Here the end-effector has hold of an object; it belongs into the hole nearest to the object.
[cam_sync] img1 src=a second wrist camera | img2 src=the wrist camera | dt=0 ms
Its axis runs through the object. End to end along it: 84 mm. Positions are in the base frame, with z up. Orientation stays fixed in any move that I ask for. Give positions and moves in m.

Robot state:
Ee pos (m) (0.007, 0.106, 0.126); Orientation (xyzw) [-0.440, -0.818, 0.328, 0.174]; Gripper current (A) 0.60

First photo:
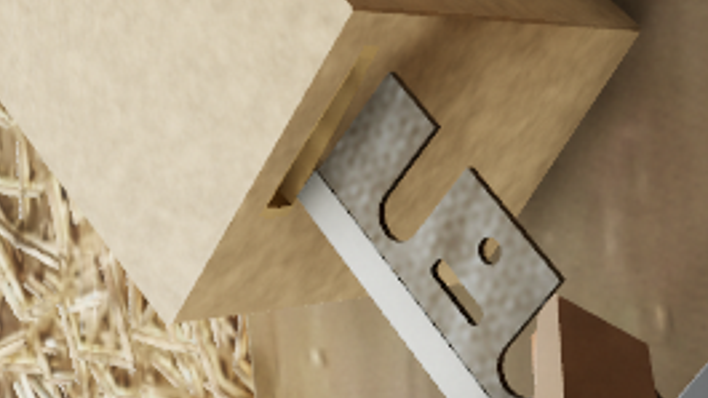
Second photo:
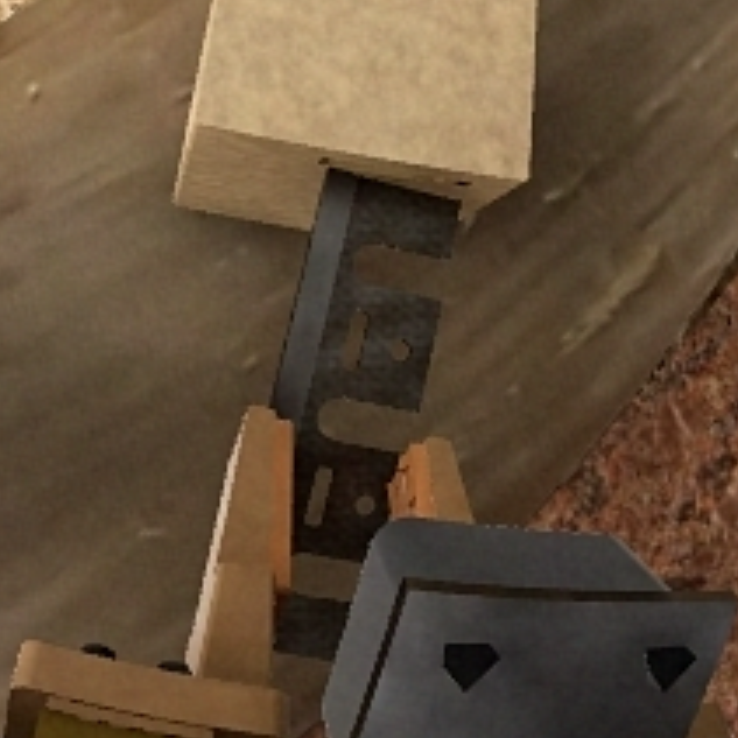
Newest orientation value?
[-0.440, -0.818, 0.328, 0.174]

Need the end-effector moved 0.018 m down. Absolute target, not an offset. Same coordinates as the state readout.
(0.007, 0.106, 0.108)
